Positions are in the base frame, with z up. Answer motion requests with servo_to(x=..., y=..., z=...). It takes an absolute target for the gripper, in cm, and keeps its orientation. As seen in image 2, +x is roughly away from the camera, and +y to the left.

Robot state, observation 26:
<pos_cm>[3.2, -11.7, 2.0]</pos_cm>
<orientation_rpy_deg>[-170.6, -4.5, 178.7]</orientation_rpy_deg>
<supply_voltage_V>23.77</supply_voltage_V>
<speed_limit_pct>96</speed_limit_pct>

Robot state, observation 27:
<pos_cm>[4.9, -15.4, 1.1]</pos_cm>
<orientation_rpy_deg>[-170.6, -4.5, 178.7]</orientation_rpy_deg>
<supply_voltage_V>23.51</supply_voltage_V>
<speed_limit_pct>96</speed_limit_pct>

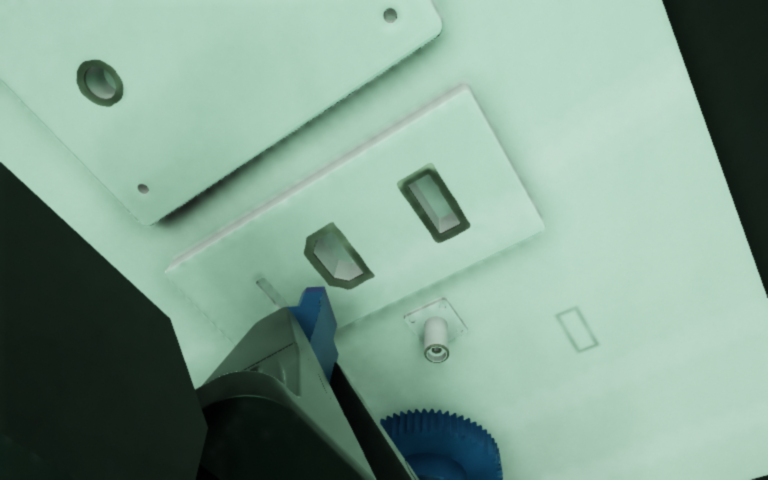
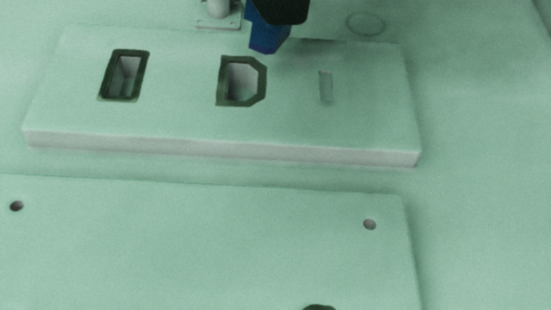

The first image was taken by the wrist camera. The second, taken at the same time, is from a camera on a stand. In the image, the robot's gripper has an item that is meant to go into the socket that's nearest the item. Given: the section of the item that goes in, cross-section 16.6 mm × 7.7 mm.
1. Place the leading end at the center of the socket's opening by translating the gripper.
servo_to(x=4.2, y=-14.6, z=-0.1)

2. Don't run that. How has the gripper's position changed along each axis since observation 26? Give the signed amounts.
[1.7, -3.7, -0.9]

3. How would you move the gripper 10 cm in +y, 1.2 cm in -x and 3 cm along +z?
servo_to(x=3.7, y=-5.4, z=4.1)
